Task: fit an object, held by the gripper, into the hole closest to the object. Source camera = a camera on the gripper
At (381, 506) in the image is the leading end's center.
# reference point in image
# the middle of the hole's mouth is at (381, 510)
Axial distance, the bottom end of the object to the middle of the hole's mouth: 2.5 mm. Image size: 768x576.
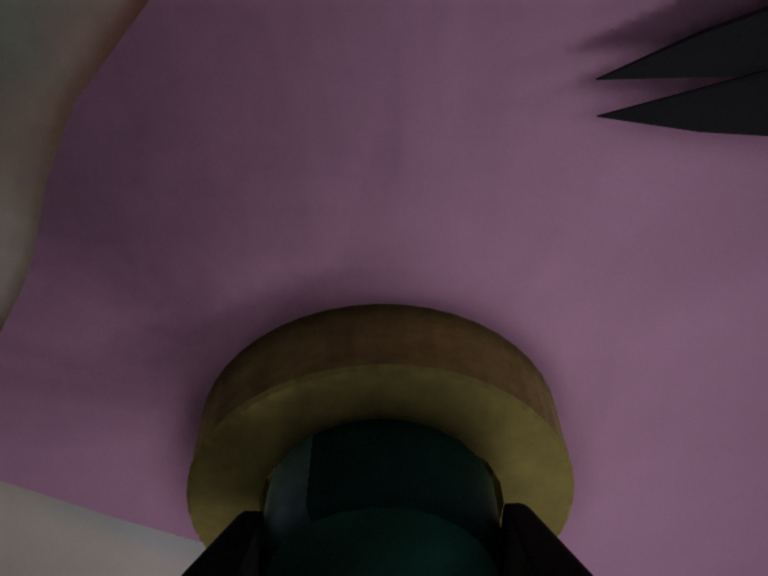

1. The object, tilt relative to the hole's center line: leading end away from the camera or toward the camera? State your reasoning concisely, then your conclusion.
If it were straight, the object would be seen about 52° from end-on
It's seen about 46° from end-on
Its back end leans 52 - 46 = 6° toward the camera, so its leading end points away from the camera
So: away

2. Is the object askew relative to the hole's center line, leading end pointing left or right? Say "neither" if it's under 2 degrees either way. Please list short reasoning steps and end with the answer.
Leading end at (381, 506)
10 mm back along its center line: (381, 560)
If it were straight, that would be at (383, 564)
The difference has a component of 1.3 px left
At about 7.2 px/mm, that's 1.3 / 7.2 = 0.2 mm
Its back end leans asin(0.2 / 10) = 1° that way, so its leading end points right
So: neither

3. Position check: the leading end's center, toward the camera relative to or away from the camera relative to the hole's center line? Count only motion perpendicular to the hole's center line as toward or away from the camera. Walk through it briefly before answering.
Leading end at (381, 506), hole at (381, 510)
Gap along the axis ≈ 2.5 mm
Pushed straight in, it lands at (381, 493)
Its miss has a component of 17.4 px toward the camera
Scale that way ≈ 4.22 px/mm
Offset = 17.4 / 4.22 = 4.1 mm
So: toward
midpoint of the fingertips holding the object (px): (381, 542)
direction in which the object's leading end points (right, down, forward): [-0.01, -0.52, 0.85]
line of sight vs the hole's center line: 52 degrees
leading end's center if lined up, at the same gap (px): (381, 524)
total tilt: 5 degrees
